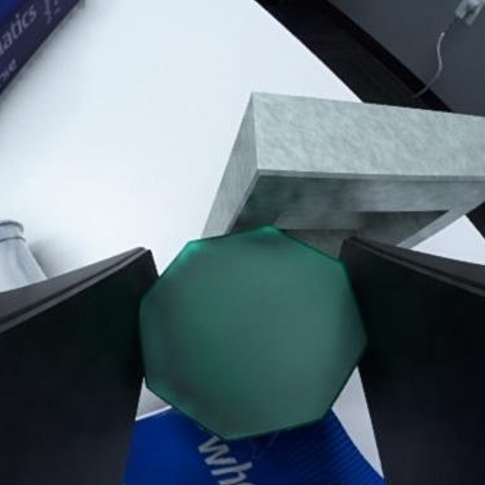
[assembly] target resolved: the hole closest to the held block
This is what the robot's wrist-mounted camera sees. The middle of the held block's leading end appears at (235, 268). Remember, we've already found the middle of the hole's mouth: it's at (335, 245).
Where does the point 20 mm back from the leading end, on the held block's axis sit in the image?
(252, 351)

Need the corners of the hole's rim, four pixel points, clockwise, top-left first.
(283, 210), (452, 208), (364, 264), (237, 267)

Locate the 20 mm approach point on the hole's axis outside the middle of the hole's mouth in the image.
(343, 328)

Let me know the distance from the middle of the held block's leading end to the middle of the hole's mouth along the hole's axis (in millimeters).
4 mm

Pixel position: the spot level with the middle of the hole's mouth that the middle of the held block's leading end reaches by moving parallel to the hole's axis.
(234, 252)

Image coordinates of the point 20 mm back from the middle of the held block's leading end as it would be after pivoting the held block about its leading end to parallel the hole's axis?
(236, 354)

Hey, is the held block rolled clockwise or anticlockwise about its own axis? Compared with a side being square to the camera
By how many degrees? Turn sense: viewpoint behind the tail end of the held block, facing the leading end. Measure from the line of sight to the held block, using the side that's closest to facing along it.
Clockwise, 1 degree

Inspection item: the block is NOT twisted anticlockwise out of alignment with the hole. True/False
False

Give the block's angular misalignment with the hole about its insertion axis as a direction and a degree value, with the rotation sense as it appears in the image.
anticlockwise 13 deg

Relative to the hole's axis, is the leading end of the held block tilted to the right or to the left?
Left

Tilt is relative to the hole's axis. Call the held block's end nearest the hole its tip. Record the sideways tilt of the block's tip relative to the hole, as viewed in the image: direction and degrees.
Left, 10°

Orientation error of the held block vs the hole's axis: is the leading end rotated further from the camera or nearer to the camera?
Further
